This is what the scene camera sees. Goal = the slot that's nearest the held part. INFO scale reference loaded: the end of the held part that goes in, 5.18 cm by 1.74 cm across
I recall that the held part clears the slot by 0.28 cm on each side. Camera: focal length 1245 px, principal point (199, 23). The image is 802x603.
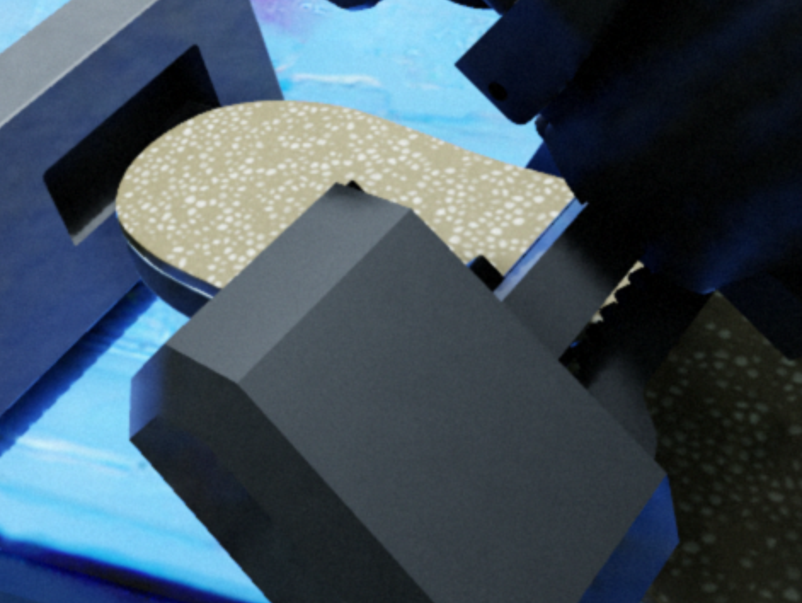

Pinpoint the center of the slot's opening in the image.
(137, 141)

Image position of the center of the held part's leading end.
(163, 163)

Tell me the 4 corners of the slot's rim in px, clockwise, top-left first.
(40, 175), (196, 41), (223, 111), (75, 247)

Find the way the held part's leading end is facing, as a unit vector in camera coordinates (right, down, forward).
[-0.68, -0.26, 0.69]

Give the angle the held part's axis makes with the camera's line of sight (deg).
47.4

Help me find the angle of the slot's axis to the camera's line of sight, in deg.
43.9

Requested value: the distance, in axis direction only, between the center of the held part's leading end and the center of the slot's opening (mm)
1

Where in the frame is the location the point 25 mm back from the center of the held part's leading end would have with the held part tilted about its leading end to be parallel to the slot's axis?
(232, 184)

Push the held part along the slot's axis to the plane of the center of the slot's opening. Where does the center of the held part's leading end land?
(160, 162)

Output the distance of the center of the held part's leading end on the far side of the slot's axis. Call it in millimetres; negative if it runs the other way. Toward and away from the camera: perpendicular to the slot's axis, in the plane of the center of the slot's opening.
10

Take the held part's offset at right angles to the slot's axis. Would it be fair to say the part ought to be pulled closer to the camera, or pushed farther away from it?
pulled

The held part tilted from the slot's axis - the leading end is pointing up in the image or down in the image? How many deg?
7.1° up

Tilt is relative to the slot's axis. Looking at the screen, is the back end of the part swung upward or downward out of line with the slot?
downward

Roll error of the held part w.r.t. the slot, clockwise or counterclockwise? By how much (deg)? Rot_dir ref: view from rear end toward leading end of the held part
1.5° clockwise

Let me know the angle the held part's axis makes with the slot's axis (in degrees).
7.3
